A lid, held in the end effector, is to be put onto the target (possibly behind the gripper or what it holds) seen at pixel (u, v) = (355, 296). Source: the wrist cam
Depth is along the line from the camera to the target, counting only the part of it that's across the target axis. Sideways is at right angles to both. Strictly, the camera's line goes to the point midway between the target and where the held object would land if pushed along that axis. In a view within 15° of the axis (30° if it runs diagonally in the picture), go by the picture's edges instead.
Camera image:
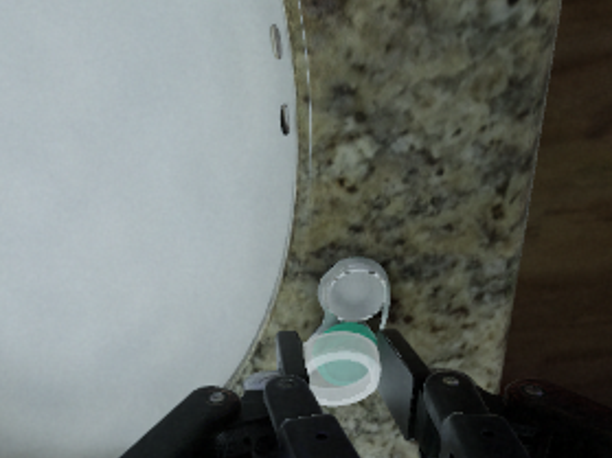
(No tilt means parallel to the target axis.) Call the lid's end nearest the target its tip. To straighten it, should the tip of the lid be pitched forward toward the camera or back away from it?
The tip should be pitched back away from the camera.
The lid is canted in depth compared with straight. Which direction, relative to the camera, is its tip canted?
Toward the camera
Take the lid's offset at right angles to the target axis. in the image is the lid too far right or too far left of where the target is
too far left
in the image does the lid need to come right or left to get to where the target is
right
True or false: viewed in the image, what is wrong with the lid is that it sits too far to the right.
False
